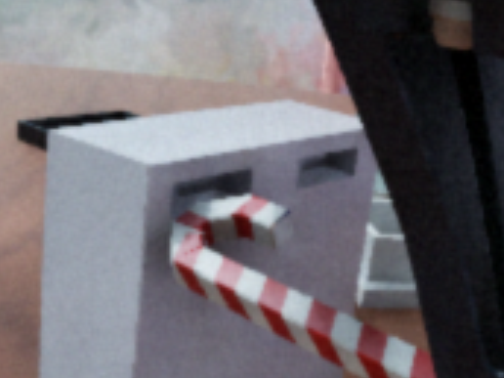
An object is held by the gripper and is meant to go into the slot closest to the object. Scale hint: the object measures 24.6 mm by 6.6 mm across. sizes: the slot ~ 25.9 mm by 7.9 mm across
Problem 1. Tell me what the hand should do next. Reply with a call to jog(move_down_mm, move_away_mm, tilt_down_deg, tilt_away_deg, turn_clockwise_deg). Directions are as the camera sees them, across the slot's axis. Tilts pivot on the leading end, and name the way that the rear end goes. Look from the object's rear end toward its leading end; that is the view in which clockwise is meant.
jog(-8.2, 5.9, -3, 0, 25)
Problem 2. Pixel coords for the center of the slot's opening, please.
[213, 192]
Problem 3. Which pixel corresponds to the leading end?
[186, 224]
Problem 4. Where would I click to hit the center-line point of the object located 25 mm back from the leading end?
[277, 266]
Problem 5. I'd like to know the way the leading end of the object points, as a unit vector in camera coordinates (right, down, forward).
[-0.71, -0.32, 0.62]
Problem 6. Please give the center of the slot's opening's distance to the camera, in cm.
19.5 cm
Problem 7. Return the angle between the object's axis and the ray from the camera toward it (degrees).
50°
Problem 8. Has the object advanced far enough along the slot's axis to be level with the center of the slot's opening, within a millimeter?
Yes
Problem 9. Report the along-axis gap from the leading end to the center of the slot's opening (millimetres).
0.9 mm
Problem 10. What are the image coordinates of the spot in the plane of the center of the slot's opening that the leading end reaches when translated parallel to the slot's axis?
[183, 223]
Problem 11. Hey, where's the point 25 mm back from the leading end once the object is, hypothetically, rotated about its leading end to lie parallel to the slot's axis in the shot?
[279, 260]
